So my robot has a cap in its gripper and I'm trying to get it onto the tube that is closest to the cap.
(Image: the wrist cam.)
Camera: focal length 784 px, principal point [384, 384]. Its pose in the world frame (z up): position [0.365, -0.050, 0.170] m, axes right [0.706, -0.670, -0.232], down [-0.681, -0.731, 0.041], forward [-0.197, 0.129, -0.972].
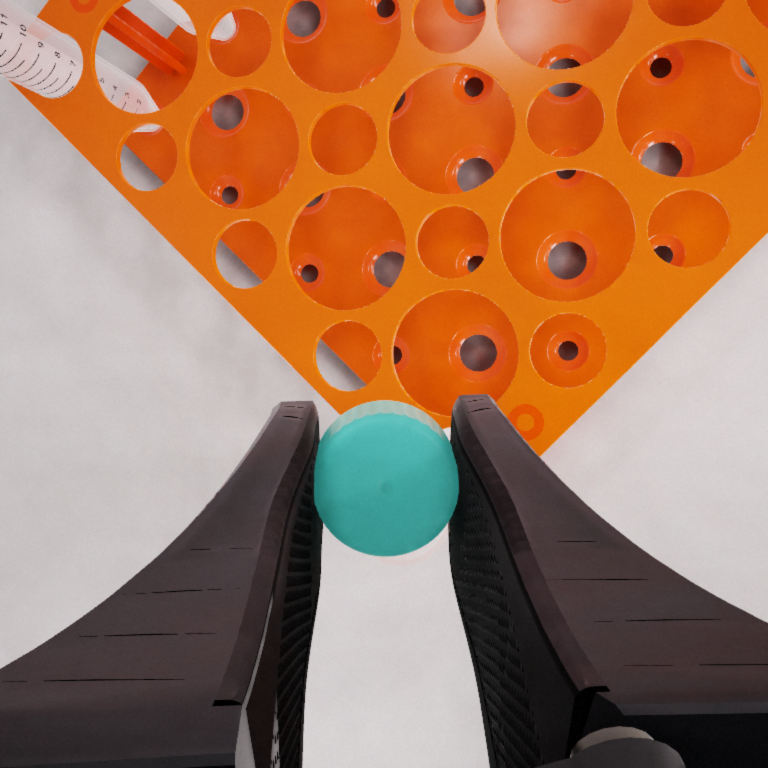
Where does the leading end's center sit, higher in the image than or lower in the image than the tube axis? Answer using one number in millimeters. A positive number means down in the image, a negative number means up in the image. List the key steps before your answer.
Leading end at [384, 470], tube at [398, 512]
Gap along the axis ≈ 6.1 mm
Pushed straight on, it lands at [393, 464]
Its miss has a component of 48.2 px up in the image
Scale that way ≈ 6.31 px/mm
Offset = 48.2 / 6.31 = 7.6 mm
=> -7.6
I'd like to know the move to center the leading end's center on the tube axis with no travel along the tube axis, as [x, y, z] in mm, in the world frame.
[-4.7, -6.1, 0.0]
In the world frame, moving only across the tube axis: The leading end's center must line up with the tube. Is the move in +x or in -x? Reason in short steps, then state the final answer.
Move right ≈ 0.8 mm, along [0.73, -0.69, 0.00]
Move down in the image ≈ 7.6 mm, along [-0.69, -0.73, 0.00]
x: 0.8 × 0.73 + 7.6 × -0.69 = -4.7 mm
=> -x
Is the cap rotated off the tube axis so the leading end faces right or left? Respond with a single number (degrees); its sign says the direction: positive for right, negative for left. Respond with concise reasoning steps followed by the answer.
Leading end at [384, 470]
10 mm back along its center line: [386, 486]
If it were straight, that would be at [367, 481]
The difference has a component of 17.6 px right
At about 7.08 px/mm, that's 17.6 / 7.08 = 2.5 mm
Its back end leans asin(2.5 / 10) = 14° that way, so its leading end points left
=> -14
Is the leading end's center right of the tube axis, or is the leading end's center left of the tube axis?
Left
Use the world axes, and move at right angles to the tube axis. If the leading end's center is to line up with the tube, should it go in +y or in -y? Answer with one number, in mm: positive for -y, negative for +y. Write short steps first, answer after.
Move right ≈ 0.8 mm, along [0.73, -0.69, 0.00]
Move down in the image ≈ 7.6 mm, along [-0.69, -0.73, 0.00]
y: 0.8 × -0.69 + 7.6 × -0.73 = -6.1 mm
=> 6.1
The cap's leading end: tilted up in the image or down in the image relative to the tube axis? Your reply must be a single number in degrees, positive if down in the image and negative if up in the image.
-4
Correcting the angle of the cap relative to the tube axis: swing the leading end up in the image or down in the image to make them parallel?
Down
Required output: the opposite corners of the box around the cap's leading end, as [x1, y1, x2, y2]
[313, 400, 455, 539]
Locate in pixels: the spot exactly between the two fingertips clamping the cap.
[383, 443]
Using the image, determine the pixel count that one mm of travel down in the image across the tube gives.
6.3
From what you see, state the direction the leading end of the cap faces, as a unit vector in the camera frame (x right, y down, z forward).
[-0.02, -0.11, 0.99]
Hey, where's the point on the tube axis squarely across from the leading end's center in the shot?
[389, 521]
